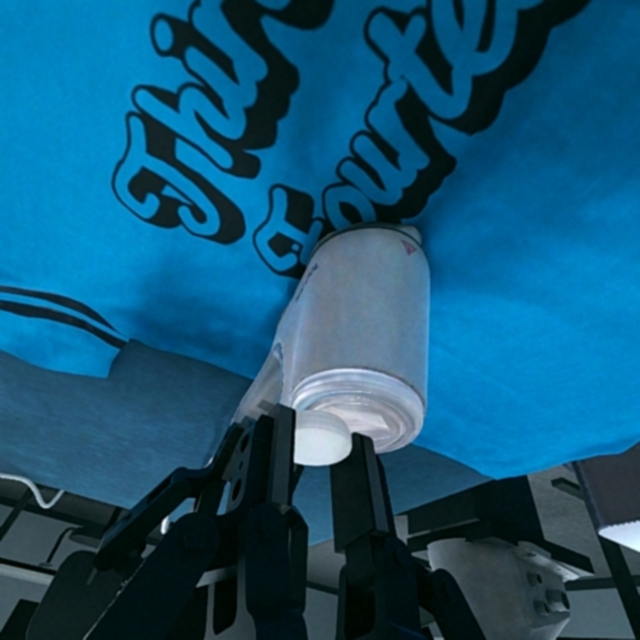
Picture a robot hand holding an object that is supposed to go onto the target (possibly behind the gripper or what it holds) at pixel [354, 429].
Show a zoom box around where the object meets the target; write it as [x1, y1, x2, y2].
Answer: [130, 270, 430, 570]
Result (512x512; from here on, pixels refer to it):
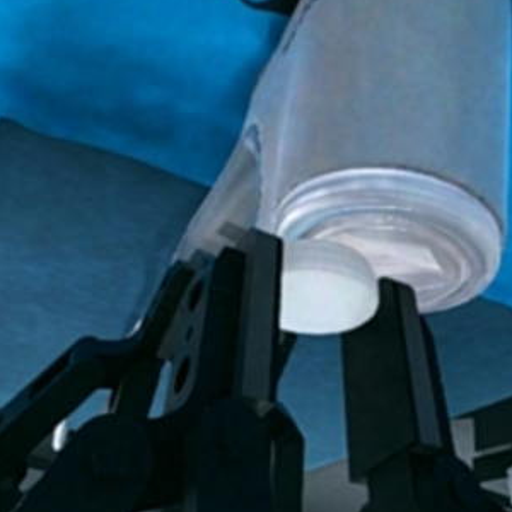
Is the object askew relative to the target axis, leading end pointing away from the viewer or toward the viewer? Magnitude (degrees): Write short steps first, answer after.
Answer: If it were straight, the object would be seen about 62° from end-on
It's seen about 60° from end-on
Its rear end leans 62 - 60 = 2° toward the viewer, so its leading end points away from the viewer
So: away, 2°
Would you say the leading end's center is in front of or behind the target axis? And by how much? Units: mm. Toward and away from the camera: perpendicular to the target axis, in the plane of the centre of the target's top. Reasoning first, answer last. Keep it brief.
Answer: Leading end at (314, 271), target at (382, 271)
Gap along the axis ≈ 3.7 mm
Pushed straight on, it lands at (316, 256)
Its miss has a component of 5.1 px toward the viewer
Scale that way ≈ 2.07 px/mm
Offset = 5.1 / 2.07 = 2.5 mm
So: in front, 2.5 mm
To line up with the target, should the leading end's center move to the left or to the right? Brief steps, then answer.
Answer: Leading end at (314, 271), target at (382, 271)
Gap along the axis ≈ 3.7 mm
Pushed straight on, it lands at (316, 256)
Its miss has a component of 67.3 px to the left
Scale that way ≈ 4.14 px/mm
Offset = 67.3 / 4.14 = 16.3 mm
So: right
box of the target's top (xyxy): [302, 226, 465, 309]
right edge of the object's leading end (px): (371, 273)
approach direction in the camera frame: [0.14, -0.69, 0.71]
